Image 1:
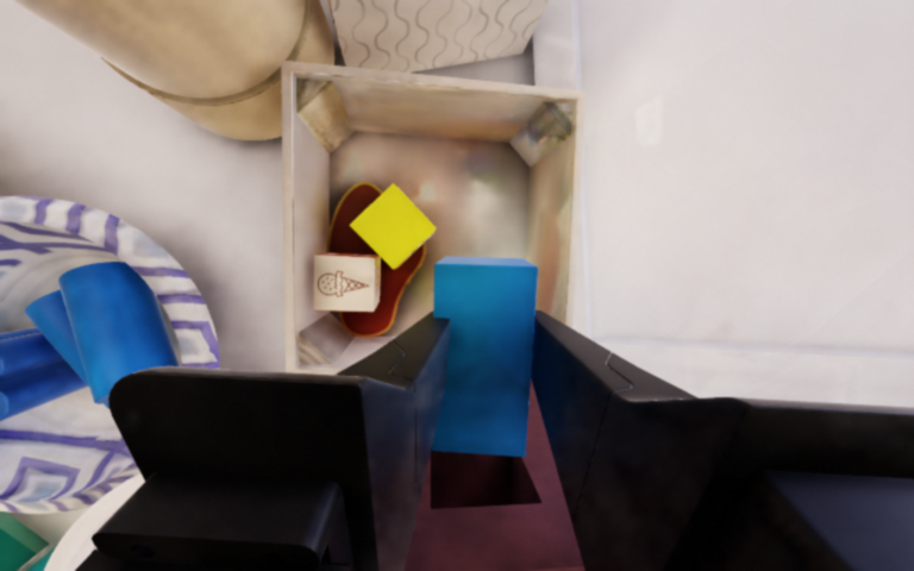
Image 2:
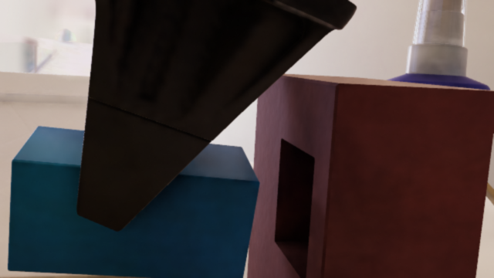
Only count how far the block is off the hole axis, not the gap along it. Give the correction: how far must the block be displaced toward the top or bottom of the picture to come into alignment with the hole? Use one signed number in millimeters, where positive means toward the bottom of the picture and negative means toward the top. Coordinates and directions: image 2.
-2 mm

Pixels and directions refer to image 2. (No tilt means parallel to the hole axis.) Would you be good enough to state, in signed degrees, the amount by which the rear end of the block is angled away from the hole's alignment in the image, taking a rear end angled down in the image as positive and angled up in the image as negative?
-4°

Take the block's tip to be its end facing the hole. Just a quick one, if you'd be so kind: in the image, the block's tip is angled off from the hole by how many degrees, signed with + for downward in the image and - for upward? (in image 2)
+4°
